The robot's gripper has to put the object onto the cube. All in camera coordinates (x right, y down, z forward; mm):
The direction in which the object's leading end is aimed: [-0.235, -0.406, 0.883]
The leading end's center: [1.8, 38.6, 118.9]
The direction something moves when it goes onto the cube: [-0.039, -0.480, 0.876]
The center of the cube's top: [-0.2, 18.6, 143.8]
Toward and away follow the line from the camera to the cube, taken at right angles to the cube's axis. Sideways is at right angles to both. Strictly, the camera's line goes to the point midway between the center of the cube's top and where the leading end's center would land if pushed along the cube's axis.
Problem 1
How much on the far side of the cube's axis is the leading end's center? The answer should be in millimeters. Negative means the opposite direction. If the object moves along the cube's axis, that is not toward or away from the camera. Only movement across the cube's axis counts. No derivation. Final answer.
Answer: +6

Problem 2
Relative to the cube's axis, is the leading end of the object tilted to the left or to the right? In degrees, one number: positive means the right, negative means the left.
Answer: -12

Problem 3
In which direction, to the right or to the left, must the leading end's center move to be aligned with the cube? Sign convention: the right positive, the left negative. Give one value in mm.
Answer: 0

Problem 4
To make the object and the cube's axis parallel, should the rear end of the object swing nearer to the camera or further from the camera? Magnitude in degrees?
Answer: Further, 3°
